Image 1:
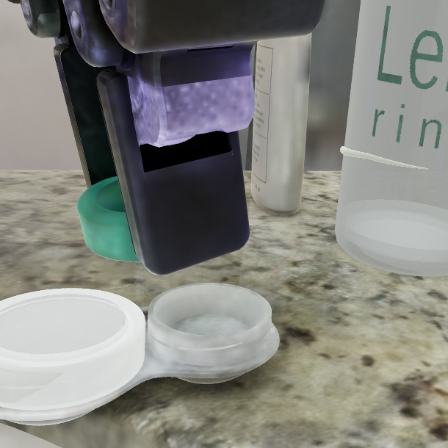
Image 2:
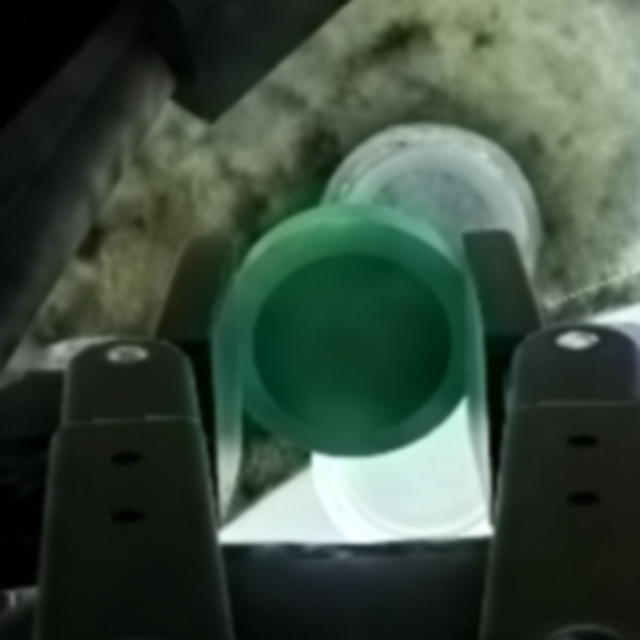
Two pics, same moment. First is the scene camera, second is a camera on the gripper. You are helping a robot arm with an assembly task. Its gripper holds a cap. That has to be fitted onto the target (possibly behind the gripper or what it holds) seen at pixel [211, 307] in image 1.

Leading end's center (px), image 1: (161, 228)
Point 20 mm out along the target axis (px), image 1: (217, 223)
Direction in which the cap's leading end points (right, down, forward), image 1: [-0.01, 0.90, 0.44]
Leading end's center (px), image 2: (351, 319)
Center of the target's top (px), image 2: (429, 239)
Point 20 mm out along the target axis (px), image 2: (435, 257)
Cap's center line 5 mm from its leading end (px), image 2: (351, 333)
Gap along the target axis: 16.0 mm
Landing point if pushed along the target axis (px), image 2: (353, 300)
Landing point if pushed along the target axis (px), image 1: (159, 293)
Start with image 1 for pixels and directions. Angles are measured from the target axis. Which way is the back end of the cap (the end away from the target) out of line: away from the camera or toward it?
Toward it
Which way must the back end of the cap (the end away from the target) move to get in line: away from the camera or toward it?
Away from the camera
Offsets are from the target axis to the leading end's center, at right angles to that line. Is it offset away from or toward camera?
Away
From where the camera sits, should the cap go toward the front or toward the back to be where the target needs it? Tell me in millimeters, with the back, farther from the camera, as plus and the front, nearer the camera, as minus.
-6.4 mm
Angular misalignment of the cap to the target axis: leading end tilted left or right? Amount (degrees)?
10 degrees right
